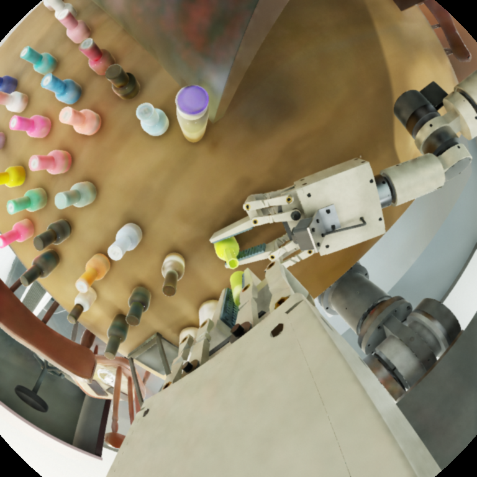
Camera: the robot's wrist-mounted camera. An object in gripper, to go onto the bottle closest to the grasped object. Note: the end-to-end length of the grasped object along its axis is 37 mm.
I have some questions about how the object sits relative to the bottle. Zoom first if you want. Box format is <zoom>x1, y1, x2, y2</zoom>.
<zoom>180, 220, 280, 320</zoom>
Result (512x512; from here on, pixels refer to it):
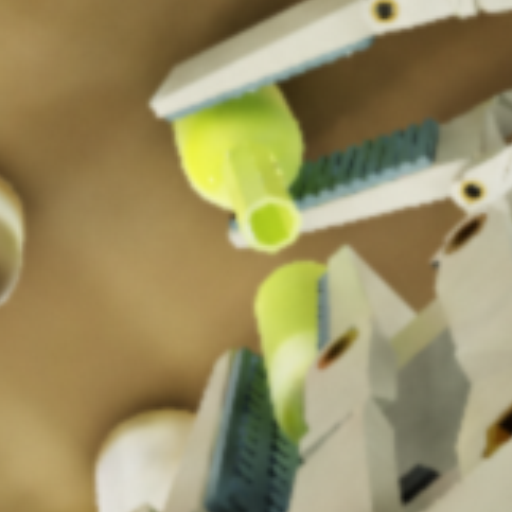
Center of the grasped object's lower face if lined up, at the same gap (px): [302, 304]
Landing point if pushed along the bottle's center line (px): [271, 223]

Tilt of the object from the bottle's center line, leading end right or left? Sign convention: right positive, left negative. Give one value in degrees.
2
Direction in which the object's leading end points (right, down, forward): [-0.12, -0.26, 0.96]
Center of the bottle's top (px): [271, 224]
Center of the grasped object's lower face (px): [301, 302]
